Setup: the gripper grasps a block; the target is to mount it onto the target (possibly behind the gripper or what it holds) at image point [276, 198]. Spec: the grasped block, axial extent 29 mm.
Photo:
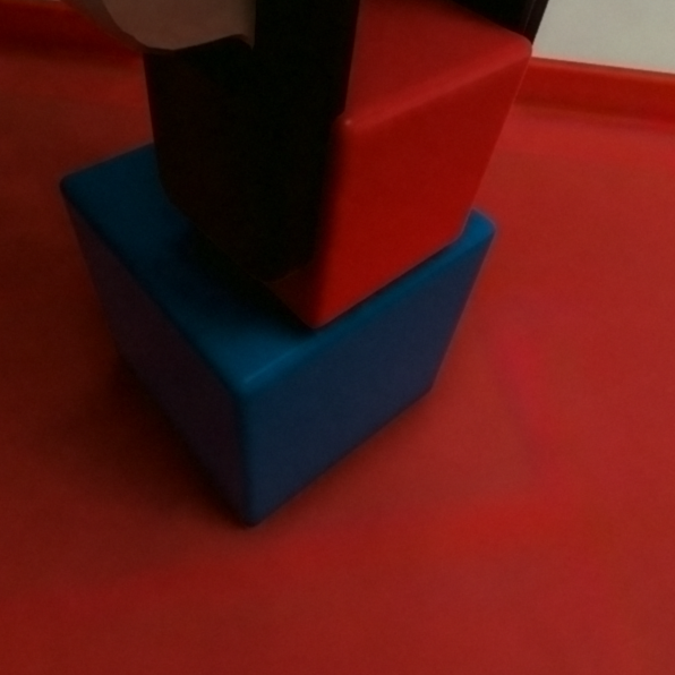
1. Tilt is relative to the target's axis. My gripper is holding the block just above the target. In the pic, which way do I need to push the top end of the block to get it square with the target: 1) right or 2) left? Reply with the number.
2

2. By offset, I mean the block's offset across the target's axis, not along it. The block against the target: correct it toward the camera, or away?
away

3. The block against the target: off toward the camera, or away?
toward the camera

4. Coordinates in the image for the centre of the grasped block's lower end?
x=321, y=223

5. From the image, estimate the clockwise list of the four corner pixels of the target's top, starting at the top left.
x=52, y=175, x=299, y=80, x=502, y=222, x=239, y=393

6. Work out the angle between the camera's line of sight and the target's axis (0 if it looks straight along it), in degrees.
50

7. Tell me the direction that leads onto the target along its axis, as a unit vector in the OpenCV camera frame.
[-0.06, 0.63, 0.78]

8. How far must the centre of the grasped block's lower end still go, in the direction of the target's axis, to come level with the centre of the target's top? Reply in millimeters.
2.6 mm

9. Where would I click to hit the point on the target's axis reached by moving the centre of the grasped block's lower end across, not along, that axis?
x=276, y=185

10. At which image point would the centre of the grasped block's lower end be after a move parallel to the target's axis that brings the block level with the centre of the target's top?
x=320, y=236
